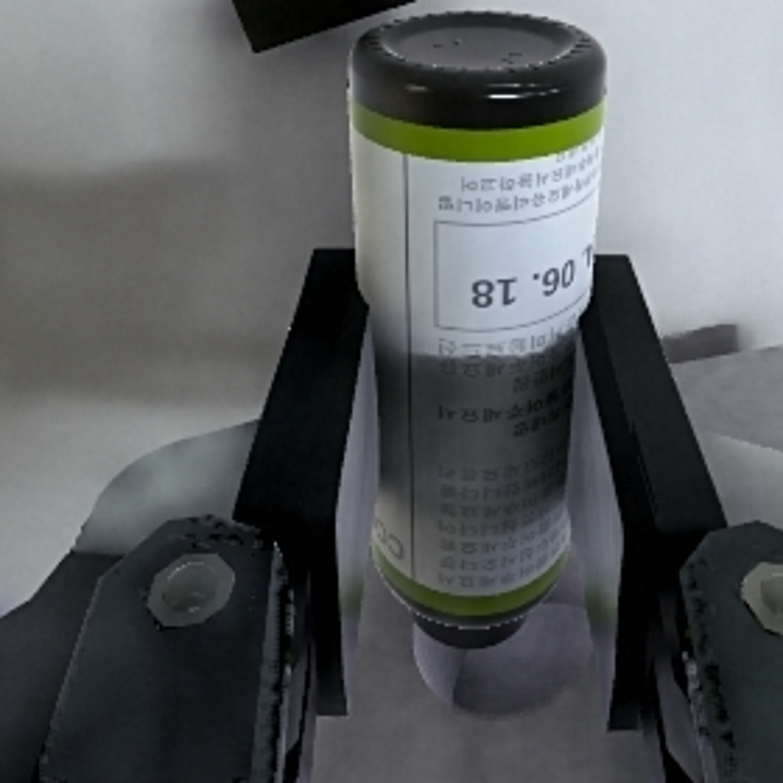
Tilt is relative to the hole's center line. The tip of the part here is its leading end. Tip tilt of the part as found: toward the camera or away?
As found, the tip is tilted 7° away from the camera.
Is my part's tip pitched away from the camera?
Yes.
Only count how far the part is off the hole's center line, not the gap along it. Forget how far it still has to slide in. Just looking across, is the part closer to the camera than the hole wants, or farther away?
farther away
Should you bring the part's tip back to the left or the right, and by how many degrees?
The right, 18°
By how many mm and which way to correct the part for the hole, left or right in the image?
2.9 mm right
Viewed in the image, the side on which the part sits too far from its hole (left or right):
Left
